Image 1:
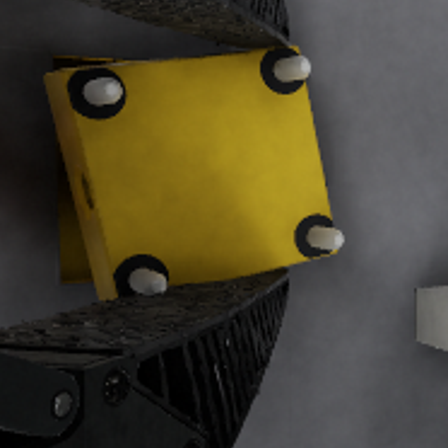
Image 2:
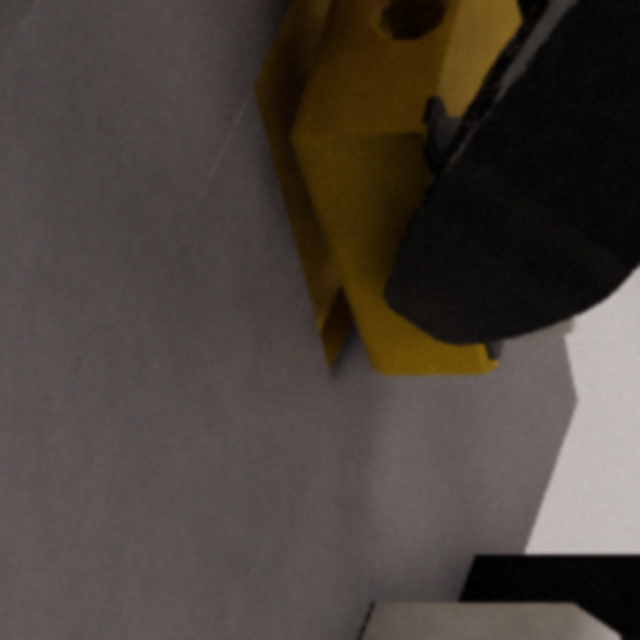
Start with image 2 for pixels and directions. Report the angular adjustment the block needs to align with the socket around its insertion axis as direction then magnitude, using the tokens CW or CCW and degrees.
CW 11
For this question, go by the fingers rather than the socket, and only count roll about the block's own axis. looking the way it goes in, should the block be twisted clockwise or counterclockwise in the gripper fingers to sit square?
clockwise
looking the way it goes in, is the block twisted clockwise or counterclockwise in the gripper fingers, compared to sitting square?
counterclockwise
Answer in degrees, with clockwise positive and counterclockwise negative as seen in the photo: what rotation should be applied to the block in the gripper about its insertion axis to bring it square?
+12°
